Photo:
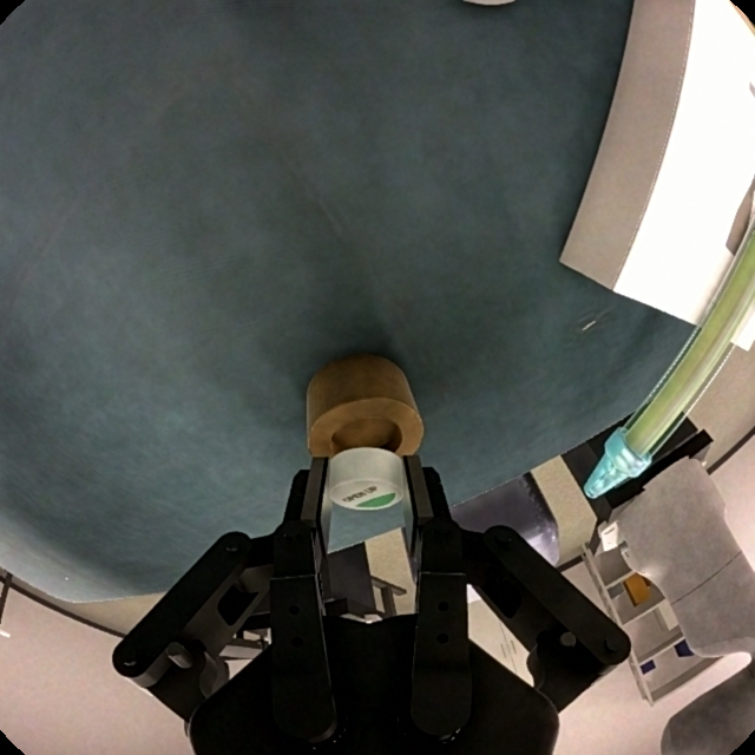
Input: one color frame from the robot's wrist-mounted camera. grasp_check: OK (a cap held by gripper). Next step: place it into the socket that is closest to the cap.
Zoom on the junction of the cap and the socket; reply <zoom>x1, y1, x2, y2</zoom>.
<zoom>300, 360, 450, 510</zoom>
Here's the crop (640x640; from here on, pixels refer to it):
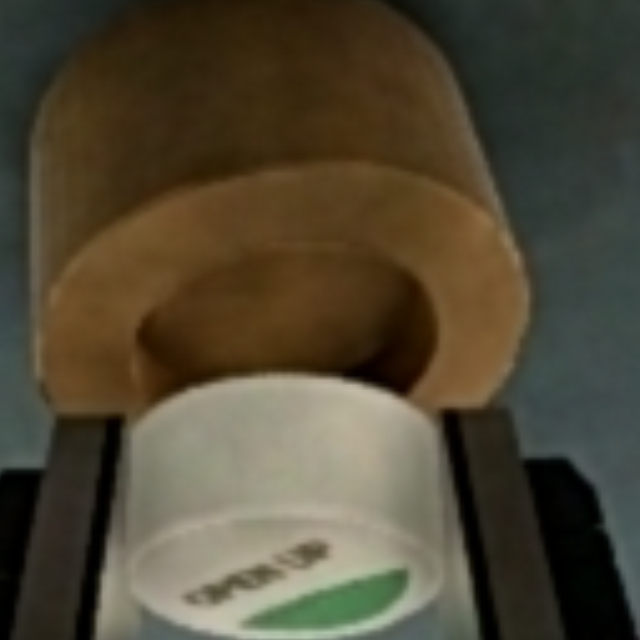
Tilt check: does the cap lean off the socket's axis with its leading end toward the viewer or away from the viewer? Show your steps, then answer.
If it were straight, the cap would be seen about 53° from end-on
It's seen about 61° from end-on
Its tail end leans 61 - 53 = 8° away from the viewer, so its leading end points toward the viewer
So: toward
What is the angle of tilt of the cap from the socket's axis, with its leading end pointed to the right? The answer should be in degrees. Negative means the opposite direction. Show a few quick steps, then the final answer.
Leading end at (284, 456)
10 mm back along its center line: (284, 547)
If it were straight, that would be at (299, 538)
The difference has a component of 16.3 px to the left
At about 10.59 px/mm, that's 16.3 / 10.59 = 1.5 mm
Its tail end leans asin(1.5 / 10) = 9° that way, so its leading end points to the right
So: +9
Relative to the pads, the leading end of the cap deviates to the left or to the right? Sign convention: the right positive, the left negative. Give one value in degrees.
+1
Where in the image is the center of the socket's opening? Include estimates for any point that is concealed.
(286, 353)
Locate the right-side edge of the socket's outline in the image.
(439, 324)
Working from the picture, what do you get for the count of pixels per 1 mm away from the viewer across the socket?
6.4
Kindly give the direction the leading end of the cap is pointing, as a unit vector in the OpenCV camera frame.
[-0.02, -0.73, 0.68]
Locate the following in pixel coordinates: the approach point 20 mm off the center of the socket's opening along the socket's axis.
(317, 508)
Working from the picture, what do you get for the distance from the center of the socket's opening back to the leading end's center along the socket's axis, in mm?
12.0 mm
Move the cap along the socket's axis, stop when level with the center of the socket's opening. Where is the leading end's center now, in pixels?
(268, 366)
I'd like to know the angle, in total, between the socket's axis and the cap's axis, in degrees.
12 degrees
